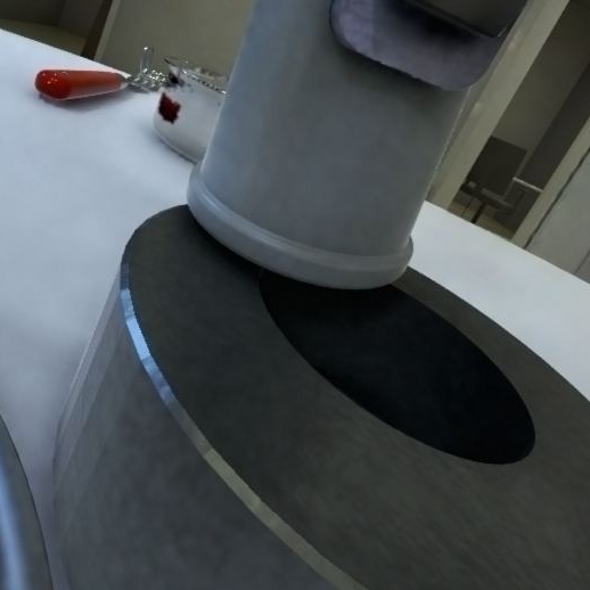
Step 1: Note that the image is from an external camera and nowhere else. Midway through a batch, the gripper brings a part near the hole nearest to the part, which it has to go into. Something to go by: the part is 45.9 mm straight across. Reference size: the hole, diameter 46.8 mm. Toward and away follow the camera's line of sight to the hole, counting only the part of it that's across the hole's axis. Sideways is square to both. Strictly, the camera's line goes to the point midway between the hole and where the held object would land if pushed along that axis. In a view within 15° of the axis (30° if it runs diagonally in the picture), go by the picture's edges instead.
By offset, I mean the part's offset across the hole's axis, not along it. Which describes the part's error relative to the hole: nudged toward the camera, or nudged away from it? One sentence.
It's nudged away from the camera.

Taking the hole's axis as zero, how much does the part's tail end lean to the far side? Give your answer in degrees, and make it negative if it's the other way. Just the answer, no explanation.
-7.4

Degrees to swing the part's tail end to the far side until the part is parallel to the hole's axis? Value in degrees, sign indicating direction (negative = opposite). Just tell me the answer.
7.4

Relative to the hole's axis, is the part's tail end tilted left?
yes

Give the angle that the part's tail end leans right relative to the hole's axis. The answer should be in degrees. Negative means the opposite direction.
-4.7

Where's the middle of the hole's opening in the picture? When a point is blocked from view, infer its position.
[388, 332]

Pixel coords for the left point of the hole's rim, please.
[266, 261]

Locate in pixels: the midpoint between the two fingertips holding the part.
[346, 54]

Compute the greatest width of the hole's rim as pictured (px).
326

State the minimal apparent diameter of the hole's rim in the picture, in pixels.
119

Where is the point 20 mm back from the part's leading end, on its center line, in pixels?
[328, 131]

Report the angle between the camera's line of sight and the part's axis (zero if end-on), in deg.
66.5

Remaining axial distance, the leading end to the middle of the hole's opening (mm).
4.7 mm

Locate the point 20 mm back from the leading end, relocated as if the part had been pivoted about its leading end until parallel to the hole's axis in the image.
[338, 133]

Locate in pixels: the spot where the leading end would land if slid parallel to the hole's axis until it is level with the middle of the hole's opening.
[285, 241]
